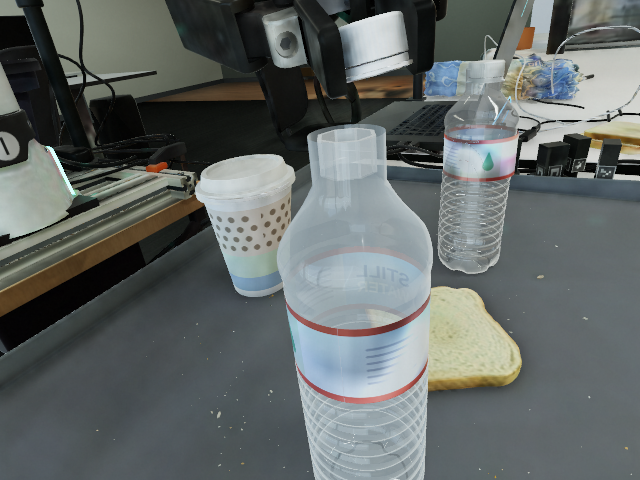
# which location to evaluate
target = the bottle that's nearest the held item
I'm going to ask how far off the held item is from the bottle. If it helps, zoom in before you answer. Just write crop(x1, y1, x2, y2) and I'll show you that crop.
crop(270, 0, 470, 200)
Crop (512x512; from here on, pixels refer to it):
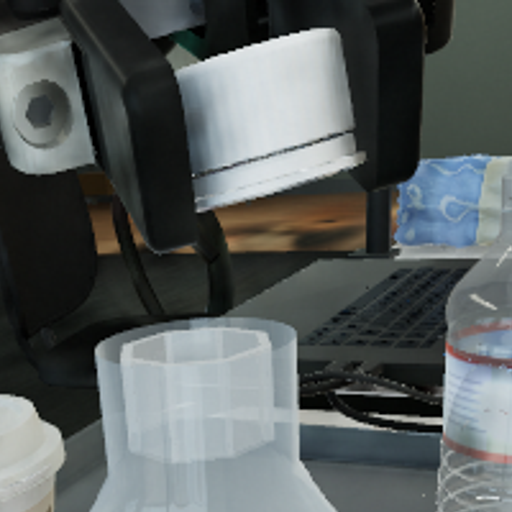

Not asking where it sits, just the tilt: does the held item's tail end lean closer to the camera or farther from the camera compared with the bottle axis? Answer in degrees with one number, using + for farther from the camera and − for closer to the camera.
4

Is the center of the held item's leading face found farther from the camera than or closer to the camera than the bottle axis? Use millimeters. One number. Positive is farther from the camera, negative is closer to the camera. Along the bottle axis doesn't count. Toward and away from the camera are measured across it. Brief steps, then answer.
Bottom at [265, 190], bottle at [194, 345]
Gap along the axis ≈ 17.8 mm
Pushed straight on, it lands at [269, 324]
Its miss has a component of 15.0 px farther from the camera
Scale that way ≈ 1.67 px/mm
Offset = 15.0 / 1.67 = 9.0 mm
Final answer: 9.0

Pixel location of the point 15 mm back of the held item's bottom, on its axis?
[241, 69]

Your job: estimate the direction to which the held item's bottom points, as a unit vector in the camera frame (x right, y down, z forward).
[0.26, 0.89, 0.38]

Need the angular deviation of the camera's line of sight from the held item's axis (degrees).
88°

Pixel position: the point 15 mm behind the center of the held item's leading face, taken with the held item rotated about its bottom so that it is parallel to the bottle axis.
[262, 65]
